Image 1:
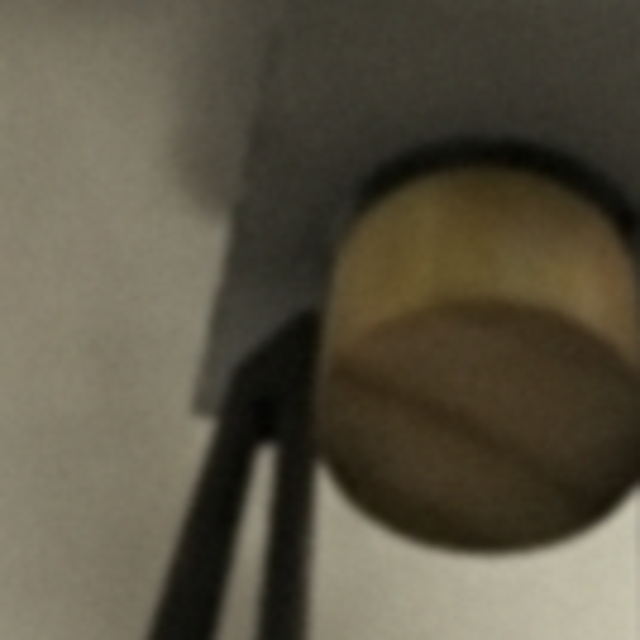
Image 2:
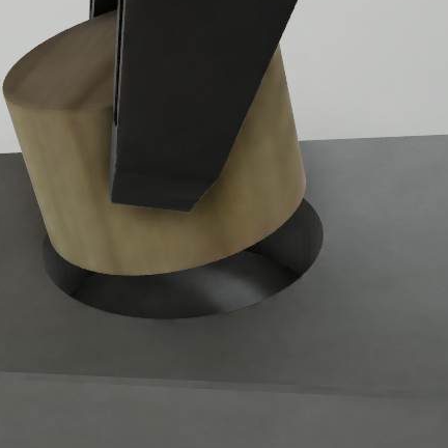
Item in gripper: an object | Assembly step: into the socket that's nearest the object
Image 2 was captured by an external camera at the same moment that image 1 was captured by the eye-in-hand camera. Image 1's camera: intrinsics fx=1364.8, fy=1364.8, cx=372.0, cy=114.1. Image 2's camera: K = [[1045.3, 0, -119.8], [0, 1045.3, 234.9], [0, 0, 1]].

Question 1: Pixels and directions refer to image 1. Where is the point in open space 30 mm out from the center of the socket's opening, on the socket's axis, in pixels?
(471, 489)

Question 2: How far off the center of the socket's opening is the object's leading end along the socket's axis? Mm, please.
5 mm

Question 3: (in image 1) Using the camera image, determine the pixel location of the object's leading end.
(483, 293)

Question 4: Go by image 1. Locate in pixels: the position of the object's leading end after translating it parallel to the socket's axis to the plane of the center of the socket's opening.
(486, 261)

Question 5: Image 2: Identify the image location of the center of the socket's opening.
(176, 236)

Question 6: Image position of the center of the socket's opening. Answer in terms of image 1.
(490, 262)

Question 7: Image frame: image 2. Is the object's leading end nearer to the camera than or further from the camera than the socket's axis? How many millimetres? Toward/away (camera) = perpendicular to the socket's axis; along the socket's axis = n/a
0 mm

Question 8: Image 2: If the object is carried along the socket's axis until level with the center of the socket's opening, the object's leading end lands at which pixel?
(176, 238)

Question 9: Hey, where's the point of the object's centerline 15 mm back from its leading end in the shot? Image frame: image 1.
(483, 389)

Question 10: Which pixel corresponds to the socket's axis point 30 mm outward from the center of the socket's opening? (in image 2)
(153, 14)

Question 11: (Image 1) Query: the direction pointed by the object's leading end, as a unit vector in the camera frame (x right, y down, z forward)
[0.07, -0.50, 0.87]

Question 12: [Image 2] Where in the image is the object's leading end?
(172, 205)

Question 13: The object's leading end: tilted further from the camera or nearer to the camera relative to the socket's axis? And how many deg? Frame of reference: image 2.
3° nearer

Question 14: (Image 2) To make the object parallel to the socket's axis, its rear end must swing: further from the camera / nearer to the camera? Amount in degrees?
3° nearer

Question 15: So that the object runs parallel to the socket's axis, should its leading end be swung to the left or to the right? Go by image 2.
left

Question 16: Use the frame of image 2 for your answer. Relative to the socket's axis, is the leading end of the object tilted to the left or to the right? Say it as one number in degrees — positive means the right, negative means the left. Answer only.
+7

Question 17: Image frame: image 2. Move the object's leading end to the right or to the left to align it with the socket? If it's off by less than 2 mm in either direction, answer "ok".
ok

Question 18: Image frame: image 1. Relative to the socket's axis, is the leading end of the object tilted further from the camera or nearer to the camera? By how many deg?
7° further

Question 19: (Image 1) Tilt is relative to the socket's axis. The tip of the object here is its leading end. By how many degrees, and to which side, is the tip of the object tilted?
3° to the left

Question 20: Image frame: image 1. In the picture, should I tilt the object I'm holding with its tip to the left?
No
